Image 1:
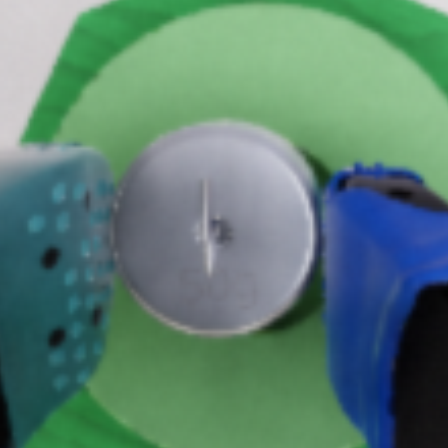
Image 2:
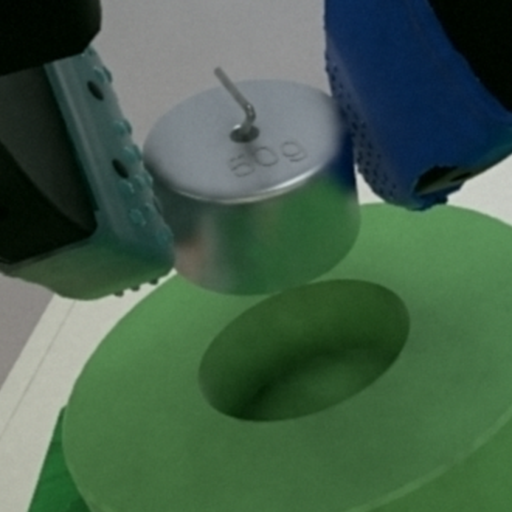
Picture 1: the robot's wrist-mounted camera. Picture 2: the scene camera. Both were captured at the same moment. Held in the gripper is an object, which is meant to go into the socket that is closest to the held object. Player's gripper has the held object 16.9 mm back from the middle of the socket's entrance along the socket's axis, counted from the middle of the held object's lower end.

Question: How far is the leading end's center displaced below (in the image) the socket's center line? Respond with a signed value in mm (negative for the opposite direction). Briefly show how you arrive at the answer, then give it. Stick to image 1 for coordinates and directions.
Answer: Leading end at (227, 217), socket at (249, 233)
Gap along the axis ≈ 16.9 mm
Pushed straight in, it lands at (254, 224)
Its miss has a component of 9.6 px toward the top of the picture
Scale that way ≈ 7.02 px/mm
Offset = 9.6 / 7.02 = 1.4 mm
Final answer: -1.4

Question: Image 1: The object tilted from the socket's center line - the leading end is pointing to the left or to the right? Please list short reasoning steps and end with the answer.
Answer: Leading end at (227, 217)
20 mm back along its center line: (207, 240)
If it were straight, that would be at (183, 206)
The difference has a component of 22.7 px to the right
At about 8.95 px/mm, that's 22.7 / 8.95 = 2.5 mm
Its rear end leans asin(2.5 / 20) = 7° that way, so its leading end points to the left
Final answer: Left

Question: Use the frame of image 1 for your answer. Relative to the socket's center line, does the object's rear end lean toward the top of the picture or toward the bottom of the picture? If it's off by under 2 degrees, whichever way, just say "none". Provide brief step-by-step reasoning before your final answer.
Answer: Leading end at (227, 217)
20 mm back along its center line: (207, 240)
If it were straight, that would be at (183, 206)
The difference has a component of 33.6 px toward the bottom of the picture
At about 9.29 px/mm, that's 33.6 / 9.29 = 3.6 mm
Its rear end leans asin(3.6 / 20) = 10° that way, so its leading end points toward the top of the picture
Final answer: Down
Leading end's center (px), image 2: (262, 233)
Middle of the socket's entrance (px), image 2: (302, 346)
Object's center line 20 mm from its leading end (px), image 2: (237, 95)
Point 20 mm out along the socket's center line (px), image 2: (252, 219)
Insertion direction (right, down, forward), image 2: [0.31, 0.75, 0.58]
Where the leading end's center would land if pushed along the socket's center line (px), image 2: (304, 338)
